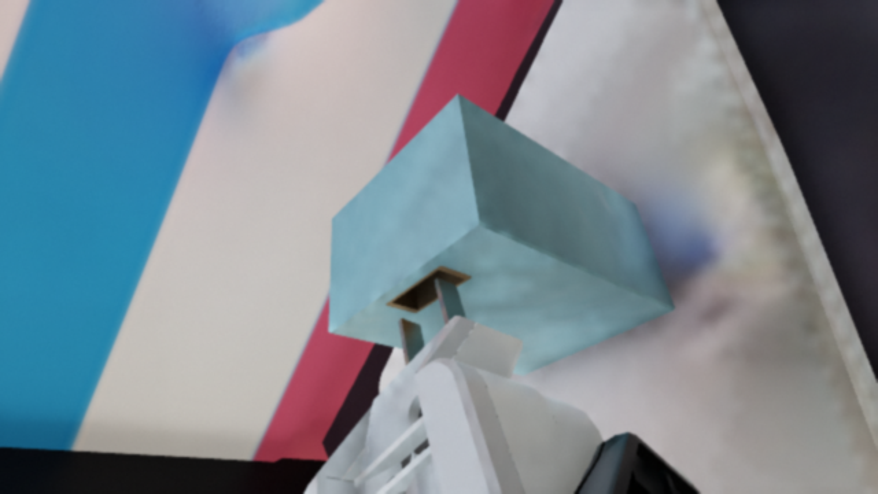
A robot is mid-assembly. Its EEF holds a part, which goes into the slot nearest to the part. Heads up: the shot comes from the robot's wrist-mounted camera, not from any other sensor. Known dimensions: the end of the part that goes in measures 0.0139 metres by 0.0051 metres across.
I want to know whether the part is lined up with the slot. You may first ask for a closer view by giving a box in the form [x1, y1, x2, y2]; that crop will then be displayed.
[220, 124, 590, 494]
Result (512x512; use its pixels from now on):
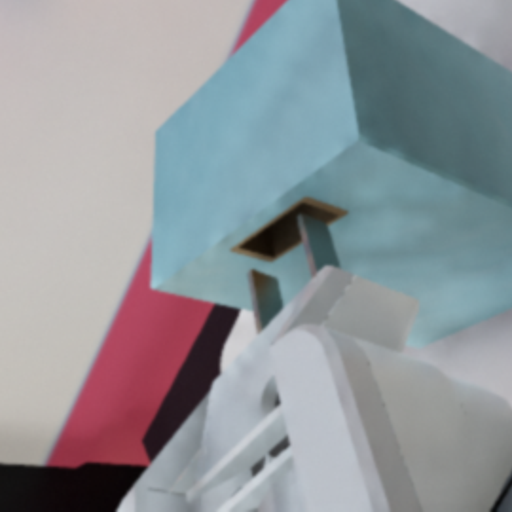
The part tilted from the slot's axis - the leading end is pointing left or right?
left
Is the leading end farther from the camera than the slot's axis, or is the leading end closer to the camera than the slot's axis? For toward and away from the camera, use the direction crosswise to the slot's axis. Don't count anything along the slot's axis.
closer
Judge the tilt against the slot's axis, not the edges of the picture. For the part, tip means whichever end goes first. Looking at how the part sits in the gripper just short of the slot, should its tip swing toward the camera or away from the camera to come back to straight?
Its tip should swing 17° toward the camera.
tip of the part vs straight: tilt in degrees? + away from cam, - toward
+17°
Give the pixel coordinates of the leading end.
[286, 248]
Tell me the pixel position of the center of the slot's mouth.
[287, 231]
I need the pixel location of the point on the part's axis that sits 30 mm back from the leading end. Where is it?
[329, 433]
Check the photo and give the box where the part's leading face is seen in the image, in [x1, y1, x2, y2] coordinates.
[246, 211, 328, 282]
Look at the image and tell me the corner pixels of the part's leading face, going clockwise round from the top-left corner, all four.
[300, 211], [328, 223], [273, 282], [246, 273]
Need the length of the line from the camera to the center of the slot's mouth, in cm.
10.9 cm
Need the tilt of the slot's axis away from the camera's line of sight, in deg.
62°
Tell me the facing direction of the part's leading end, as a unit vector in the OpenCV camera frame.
[-0.18, -0.63, 0.76]
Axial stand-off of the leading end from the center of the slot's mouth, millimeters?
4.1 mm
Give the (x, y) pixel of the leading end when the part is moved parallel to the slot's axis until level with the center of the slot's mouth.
[284, 224]
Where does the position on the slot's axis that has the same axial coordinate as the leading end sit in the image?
[289, 255]
